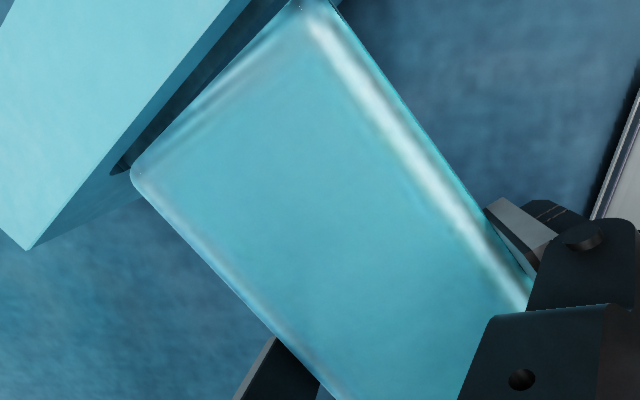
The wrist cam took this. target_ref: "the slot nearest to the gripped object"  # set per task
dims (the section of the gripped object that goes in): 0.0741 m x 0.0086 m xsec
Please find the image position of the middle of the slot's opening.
(195, 80)

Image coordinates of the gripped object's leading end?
(205, 88)

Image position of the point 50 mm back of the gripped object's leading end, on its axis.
(328, 226)

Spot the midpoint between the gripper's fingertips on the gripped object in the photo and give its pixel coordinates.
(391, 296)

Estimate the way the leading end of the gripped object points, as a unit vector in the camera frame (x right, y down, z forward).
[-0.65, -0.74, -0.18]

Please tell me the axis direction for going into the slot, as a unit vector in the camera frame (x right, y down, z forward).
[-0.67, -0.73, -0.14]

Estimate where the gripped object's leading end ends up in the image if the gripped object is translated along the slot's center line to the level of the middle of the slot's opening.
(199, 82)

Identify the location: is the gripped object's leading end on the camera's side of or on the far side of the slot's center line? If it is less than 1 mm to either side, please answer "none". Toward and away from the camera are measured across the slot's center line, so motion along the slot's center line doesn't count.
Far side

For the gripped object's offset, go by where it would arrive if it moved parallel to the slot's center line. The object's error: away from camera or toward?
Away from the camera.

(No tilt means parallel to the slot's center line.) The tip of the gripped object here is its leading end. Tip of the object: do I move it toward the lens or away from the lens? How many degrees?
Away from the lens, 2°

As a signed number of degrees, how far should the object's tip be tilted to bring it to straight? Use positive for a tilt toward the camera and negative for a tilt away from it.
-2°
